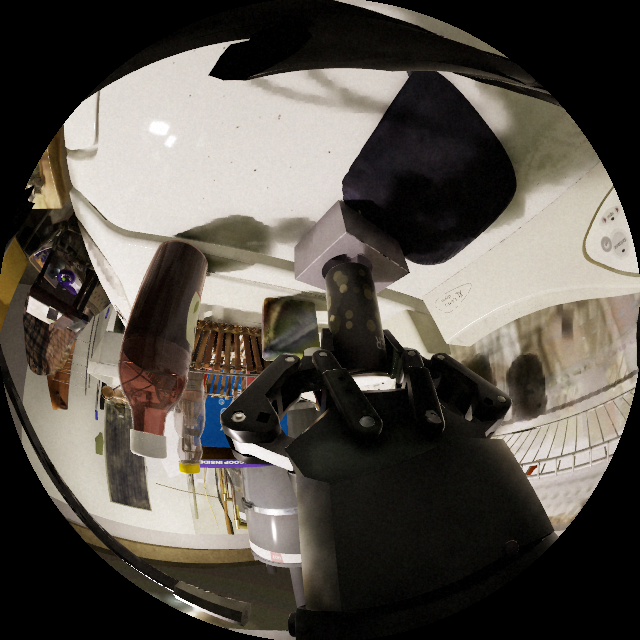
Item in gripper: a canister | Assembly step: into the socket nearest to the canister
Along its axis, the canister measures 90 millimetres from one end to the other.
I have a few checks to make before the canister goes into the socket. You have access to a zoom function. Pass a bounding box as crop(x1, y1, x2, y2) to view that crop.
crop(270, 240, 460, 430)
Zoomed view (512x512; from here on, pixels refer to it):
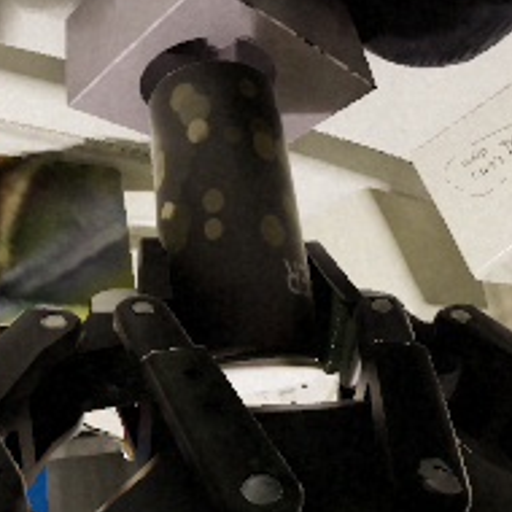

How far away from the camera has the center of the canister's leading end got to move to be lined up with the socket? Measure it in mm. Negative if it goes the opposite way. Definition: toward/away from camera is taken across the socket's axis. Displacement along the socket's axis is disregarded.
2

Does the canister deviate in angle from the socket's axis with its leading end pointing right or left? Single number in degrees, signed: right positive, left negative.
1

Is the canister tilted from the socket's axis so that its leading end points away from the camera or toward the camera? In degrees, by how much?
toward, 1°

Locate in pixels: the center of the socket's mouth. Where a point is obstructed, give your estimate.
(208, 83)

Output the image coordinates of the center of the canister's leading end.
(211, 96)

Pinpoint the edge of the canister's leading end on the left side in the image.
(149, 107)

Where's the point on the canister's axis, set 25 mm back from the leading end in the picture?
(222, 164)

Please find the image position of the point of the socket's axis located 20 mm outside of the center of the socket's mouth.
(217, 133)

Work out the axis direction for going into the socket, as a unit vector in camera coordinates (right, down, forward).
[-0.08, -0.90, 0.43]

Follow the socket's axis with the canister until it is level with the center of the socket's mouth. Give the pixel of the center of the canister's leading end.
(208, 79)
